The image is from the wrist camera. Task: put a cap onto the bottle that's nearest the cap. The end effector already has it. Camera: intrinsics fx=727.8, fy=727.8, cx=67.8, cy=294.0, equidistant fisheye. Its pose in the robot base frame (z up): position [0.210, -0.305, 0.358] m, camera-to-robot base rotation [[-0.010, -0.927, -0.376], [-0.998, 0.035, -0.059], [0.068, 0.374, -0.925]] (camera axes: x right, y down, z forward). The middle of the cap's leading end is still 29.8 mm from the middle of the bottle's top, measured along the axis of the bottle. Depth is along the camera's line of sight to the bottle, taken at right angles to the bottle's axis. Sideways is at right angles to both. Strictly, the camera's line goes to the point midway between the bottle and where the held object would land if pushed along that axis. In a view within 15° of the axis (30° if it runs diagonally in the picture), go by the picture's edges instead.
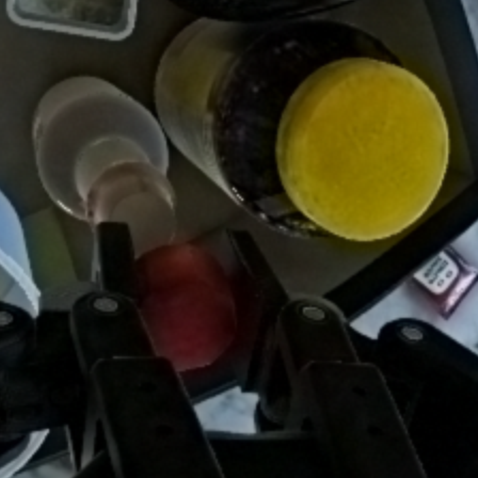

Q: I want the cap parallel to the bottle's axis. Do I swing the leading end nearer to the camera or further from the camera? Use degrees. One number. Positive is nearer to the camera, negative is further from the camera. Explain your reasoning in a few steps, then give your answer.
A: If it were straight, the cap would be seen about 25° from end-on
It's seen about 36° from end-on
Its back end leans 36 - 25 = 11° further from the camera, so its leading end points nearer to the camera
Answer: -11

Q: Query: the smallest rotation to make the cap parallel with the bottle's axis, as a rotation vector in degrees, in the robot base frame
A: [3, 14, 0]

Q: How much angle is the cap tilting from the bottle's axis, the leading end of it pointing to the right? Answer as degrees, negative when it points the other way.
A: 9

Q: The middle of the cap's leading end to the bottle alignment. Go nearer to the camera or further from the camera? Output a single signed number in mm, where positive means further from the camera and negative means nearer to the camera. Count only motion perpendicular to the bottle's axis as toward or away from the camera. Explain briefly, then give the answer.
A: Leading end at (173, 289), bottle at (142, 225)
Gap along the axis ≈ 29.8 mm
Pushed straight on, it lands at (151, 248)
Its miss has a component of 24.1 px further from the camera
Scale that way ≈ 3.57 px/mm
Offset = 24.1 / 3.57 = 6.8 mm
Answer: -6.8

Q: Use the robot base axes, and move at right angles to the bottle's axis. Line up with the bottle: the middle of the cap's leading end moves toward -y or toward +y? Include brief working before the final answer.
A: Move to the right ≈ 0.9 mm, along [0.49, -0.87, 0.00]
Move further from the camera ≈ -6.7 mm, along [-0.87, -0.49, 0.00]
y: 0.9 × -0.87 + -6.7 × -0.49 = 2.5 mm
Answer: +y

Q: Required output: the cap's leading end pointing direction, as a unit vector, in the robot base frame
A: [0.24, -0.05, -0.97]

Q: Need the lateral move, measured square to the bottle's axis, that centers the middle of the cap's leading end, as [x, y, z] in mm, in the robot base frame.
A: [6.3, 2.5, 0.0]

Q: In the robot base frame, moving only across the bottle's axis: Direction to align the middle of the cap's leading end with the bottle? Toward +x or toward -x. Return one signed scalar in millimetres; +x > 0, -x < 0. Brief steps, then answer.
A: Move to the right ≈ 0.9 mm, along [0.49, -0.87, 0.00]
Move further from the camera ≈ -6.7 mm, along [-0.87, -0.49, 0.00]
x: 0.9 × 0.49 + -6.7 × -0.87 = 6.3 mm
Answer: 6.3
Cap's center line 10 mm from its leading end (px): (179, 316)
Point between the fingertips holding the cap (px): (167, 262)
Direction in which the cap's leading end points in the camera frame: [-0.02, -0.58, 0.81]
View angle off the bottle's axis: 19°
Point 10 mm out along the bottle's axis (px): (148, 236)
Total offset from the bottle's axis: 6.8 mm
